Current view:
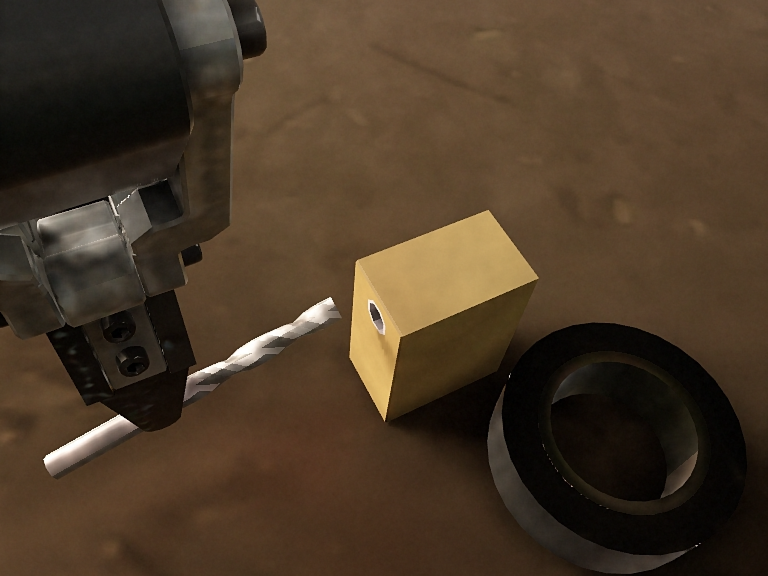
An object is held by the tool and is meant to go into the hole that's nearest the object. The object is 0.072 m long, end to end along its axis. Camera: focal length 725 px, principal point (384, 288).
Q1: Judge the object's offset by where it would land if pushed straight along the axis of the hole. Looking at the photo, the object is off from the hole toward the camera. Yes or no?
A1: No
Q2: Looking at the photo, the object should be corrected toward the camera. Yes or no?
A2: Yes
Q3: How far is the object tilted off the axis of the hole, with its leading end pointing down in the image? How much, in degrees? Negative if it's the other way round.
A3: -7
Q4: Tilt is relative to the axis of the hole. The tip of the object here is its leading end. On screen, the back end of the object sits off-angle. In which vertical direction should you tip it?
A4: Up
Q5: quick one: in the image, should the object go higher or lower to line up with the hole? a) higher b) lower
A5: b
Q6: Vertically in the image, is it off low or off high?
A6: High
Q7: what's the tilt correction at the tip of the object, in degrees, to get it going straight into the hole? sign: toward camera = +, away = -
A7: -11°
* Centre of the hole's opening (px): (376, 317)
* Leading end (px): (336, 307)
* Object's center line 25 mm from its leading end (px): (240, 361)
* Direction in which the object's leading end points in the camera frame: [0.87, -0.49, 0.12]
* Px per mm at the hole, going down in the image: 4.4
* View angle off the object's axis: 87°
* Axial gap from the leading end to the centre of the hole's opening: 6.9 mm
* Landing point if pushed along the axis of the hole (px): (362, 297)
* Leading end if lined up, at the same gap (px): (349, 328)
